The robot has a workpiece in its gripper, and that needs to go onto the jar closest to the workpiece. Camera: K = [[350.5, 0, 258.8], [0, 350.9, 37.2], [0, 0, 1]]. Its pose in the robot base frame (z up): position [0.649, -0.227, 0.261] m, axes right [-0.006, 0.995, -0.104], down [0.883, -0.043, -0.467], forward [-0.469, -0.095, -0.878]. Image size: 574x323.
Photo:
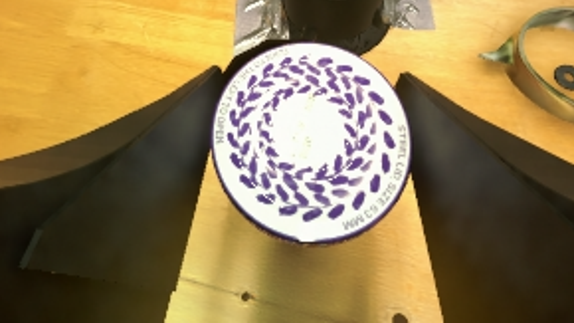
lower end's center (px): [307, 135]
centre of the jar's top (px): [286, 107]
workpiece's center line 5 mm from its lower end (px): [307, 131]
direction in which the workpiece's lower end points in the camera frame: [0.10, 0.50, 0.86]
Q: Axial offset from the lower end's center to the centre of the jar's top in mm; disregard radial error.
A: Unclear from this far: roughly 0 to 14 mm. A closer look would settle it.
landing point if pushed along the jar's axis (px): [307, 139]
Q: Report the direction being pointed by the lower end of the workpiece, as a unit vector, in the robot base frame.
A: [0.04, -0.01, -1.00]
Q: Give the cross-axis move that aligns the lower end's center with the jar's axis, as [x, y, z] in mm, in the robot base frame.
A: [-12.0, -7.3, 0.0]
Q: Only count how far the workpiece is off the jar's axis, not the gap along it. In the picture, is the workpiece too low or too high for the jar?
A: It's too low in the picture.
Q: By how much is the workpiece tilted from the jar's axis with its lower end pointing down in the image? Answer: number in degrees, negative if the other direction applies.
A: +2
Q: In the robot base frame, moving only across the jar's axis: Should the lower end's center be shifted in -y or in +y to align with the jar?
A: -y
